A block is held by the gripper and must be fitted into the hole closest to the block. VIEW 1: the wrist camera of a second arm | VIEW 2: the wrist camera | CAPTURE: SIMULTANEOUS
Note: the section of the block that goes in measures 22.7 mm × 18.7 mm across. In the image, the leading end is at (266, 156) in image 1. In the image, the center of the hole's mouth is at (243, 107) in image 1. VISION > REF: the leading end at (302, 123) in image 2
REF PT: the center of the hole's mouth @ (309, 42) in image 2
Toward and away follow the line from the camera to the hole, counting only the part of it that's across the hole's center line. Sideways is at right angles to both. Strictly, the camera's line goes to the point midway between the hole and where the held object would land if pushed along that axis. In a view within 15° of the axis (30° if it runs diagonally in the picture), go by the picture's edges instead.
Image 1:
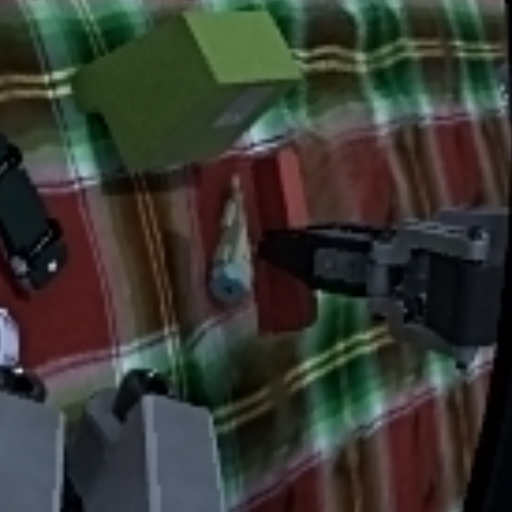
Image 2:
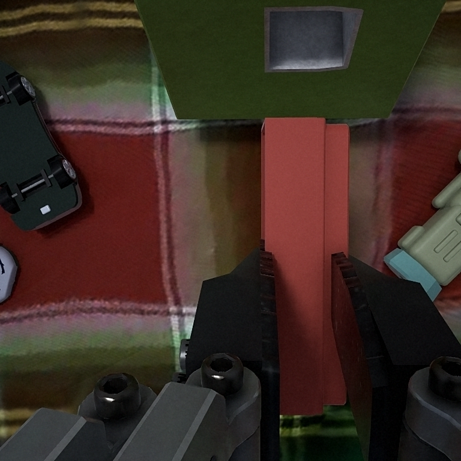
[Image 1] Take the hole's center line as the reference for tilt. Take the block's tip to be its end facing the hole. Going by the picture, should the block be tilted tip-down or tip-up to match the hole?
tip-down
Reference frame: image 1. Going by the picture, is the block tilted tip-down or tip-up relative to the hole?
tip-up
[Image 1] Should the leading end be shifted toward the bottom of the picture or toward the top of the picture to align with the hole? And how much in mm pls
0.2 mm down
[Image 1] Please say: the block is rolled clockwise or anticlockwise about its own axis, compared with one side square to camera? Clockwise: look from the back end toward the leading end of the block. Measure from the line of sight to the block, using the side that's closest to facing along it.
anticlockwise
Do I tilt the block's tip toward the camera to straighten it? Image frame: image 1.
No.
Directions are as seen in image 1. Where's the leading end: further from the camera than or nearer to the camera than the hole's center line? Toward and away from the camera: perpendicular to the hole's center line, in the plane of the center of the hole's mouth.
nearer
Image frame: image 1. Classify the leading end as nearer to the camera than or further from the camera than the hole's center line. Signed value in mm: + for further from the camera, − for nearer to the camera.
-2.6
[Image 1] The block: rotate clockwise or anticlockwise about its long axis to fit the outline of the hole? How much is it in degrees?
3 degrees anticlockwise
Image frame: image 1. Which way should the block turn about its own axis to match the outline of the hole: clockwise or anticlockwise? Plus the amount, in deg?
3 degrees anticlockwise
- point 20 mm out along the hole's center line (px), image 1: (263, 150)
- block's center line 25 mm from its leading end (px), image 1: (277, 220)
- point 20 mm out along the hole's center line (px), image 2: (310, 114)
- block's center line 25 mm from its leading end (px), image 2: (301, 228)
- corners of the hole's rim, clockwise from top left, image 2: (269, 11), (358, 9), (343, 68), (269, 69)
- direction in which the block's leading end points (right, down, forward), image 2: [0.00, -1.00, -0.08]
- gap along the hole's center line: 23.2 mm
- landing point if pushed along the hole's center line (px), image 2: (301, 39)
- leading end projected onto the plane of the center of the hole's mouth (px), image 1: (242, 105)
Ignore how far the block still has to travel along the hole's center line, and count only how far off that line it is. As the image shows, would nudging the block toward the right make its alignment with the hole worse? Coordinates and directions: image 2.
No
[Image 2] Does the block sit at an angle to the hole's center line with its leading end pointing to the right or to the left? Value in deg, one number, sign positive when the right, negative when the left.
+1
